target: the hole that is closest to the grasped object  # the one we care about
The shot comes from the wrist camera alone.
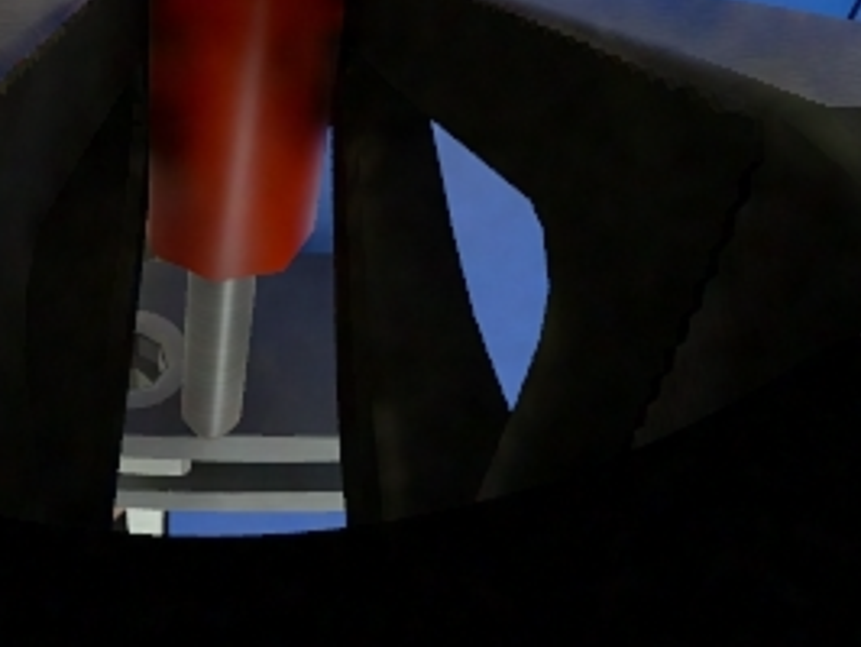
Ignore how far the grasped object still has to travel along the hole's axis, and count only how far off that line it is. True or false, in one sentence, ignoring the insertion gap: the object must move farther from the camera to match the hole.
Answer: True, it must move farther from the camera.

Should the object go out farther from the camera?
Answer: Yes

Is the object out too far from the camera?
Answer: No

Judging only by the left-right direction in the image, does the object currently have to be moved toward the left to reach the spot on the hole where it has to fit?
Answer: Yes

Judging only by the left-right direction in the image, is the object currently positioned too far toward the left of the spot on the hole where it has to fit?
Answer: No

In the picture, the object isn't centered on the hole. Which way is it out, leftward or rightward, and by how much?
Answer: Rightward, 10.1 mm

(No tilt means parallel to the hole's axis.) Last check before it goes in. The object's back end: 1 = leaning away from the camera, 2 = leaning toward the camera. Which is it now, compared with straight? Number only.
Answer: 1

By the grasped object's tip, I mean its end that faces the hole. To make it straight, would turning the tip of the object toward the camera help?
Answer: No

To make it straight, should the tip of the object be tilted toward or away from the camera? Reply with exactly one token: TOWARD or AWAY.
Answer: AWAY
